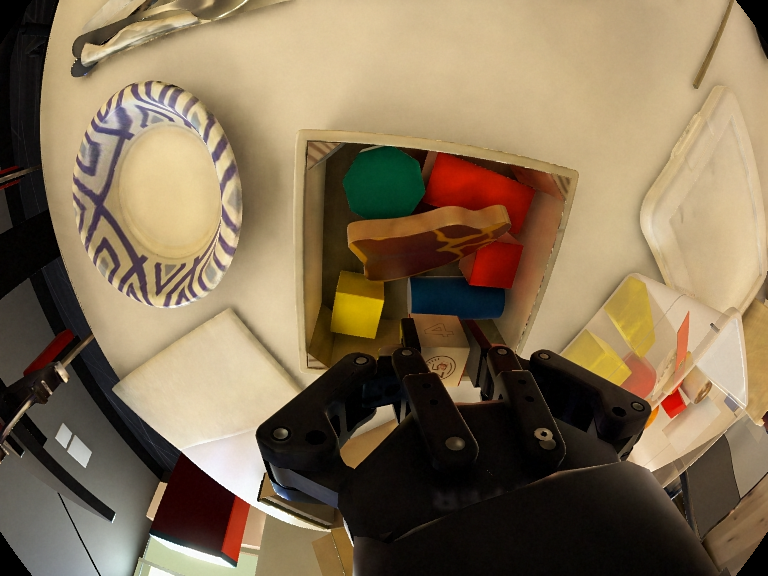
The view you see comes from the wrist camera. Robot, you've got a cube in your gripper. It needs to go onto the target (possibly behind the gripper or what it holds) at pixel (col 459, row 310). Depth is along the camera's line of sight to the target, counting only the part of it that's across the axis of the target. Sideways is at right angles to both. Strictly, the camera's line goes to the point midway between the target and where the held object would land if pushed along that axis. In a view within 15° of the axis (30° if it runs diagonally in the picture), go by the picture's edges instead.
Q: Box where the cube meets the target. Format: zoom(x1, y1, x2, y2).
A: zoom(300, 230, 580, 510)
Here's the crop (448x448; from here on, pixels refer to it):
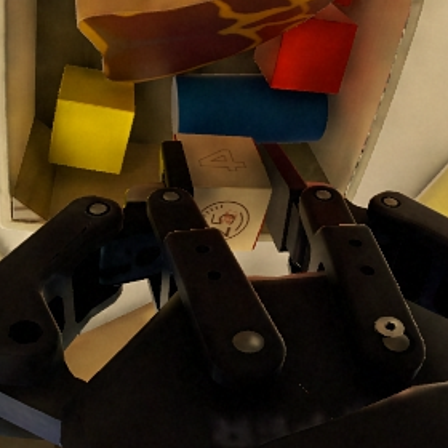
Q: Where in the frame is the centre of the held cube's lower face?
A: (206, 166)
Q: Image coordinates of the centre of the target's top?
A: (255, 128)
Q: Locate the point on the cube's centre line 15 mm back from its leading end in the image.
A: (213, 192)
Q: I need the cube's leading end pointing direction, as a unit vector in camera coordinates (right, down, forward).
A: [-0.04, -0.49, 0.87]
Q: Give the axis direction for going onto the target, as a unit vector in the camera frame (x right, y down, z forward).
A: [-0.02, -0.47, 0.88]
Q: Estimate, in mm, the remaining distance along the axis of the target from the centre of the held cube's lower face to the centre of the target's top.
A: 12.9 mm
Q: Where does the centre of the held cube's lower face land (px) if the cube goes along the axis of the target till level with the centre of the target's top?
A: (201, 147)
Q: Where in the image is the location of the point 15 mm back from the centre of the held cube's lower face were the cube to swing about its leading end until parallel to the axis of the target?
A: (212, 191)
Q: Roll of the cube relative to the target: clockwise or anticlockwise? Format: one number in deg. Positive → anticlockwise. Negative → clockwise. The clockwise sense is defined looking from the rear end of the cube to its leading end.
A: -6.1
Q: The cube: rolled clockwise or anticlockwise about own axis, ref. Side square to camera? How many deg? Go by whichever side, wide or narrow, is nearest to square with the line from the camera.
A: clockwise, 22.0°
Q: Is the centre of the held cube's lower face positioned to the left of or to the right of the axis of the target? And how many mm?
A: left, 22.4 mm
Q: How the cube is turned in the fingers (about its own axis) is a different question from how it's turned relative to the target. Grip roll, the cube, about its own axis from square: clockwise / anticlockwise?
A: clockwise
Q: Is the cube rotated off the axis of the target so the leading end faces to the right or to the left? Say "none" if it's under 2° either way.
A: none
